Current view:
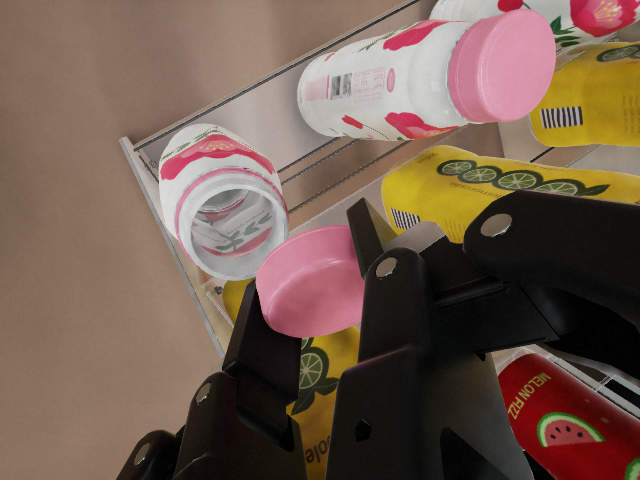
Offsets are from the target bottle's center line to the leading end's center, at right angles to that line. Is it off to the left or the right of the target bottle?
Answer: right
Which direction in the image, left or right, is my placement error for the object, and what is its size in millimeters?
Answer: Right, 22 mm
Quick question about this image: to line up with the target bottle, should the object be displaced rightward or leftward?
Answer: It should be displaced leftward.
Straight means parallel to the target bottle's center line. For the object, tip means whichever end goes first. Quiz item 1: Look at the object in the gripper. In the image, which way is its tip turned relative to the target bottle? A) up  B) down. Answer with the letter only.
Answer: A
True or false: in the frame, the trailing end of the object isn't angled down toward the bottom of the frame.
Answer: False
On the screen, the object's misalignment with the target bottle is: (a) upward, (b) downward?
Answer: (b) downward
